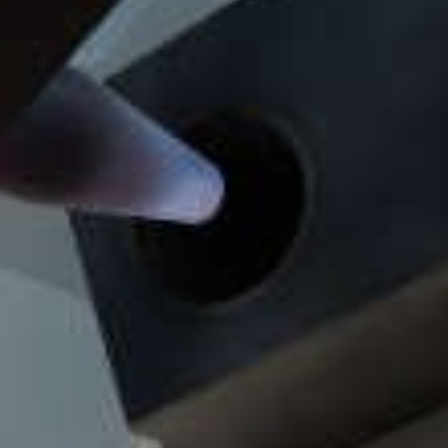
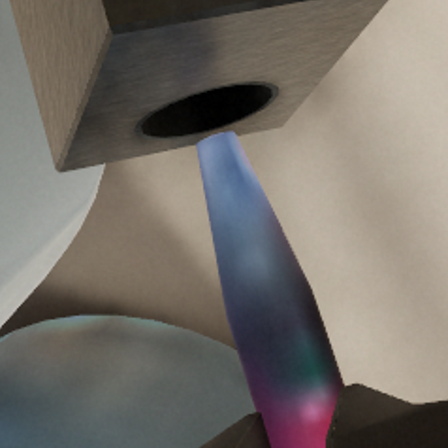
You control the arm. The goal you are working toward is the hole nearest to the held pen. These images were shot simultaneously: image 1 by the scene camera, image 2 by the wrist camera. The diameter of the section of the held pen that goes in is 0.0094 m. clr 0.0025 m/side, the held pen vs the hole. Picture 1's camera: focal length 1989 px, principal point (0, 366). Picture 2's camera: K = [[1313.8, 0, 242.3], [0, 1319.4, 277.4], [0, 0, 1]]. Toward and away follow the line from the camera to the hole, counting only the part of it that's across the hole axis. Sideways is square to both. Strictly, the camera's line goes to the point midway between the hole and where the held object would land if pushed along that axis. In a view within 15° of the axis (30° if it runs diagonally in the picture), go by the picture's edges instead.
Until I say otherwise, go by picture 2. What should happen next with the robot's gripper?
Tilt the held pen's tail end 3° toward the camera, pivoting on its leading end. Then guide it straight in.
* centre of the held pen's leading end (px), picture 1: (198, 192)
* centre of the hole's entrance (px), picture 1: (216, 207)
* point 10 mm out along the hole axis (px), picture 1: (142, 168)
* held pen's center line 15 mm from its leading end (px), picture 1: (73, 144)
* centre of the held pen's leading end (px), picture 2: (215, 138)
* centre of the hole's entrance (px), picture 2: (207, 111)
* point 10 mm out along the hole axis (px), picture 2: (232, 200)
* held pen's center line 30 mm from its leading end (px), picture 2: (304, 411)
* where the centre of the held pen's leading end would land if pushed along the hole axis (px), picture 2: (207, 110)
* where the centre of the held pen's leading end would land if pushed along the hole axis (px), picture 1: (220, 204)

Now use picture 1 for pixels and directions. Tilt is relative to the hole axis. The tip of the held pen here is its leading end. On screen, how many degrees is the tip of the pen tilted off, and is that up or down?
4°, up

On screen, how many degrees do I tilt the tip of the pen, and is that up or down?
4°, down
